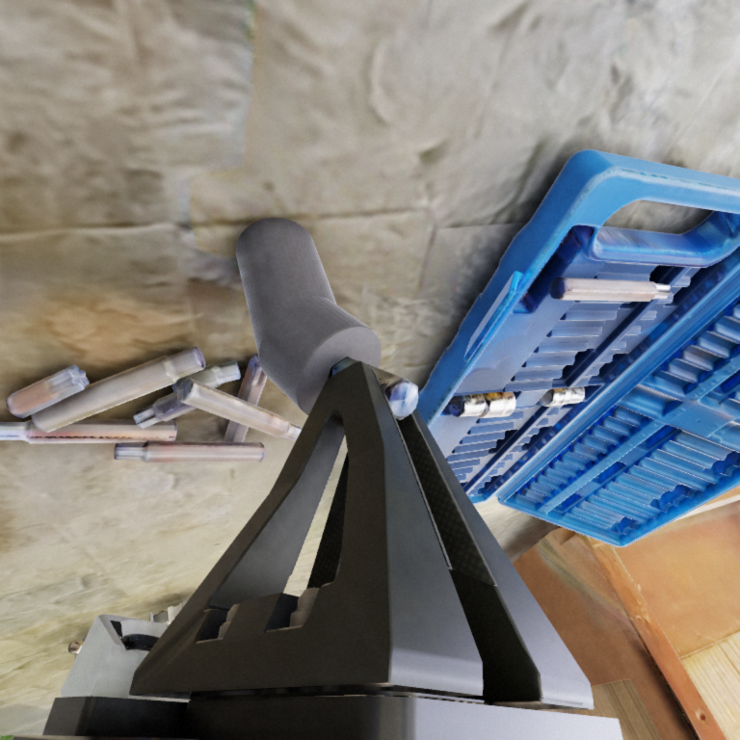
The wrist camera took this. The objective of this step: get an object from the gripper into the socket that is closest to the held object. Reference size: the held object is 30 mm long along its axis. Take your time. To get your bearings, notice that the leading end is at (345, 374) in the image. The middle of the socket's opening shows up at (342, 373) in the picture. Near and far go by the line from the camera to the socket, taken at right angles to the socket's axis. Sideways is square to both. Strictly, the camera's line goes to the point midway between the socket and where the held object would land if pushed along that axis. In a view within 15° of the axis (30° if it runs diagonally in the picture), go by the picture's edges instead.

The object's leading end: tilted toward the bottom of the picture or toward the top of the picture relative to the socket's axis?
down
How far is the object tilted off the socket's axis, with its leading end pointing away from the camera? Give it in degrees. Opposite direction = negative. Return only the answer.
22
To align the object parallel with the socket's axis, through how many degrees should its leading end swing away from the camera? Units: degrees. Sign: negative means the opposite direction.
-22
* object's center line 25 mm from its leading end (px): (392, 395)
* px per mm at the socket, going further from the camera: 2.0
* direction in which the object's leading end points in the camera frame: [-0.53, -0.21, 0.82]
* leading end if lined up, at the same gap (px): (345, 377)
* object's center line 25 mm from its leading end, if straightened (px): (402, 421)
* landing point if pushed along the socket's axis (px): (342, 371)
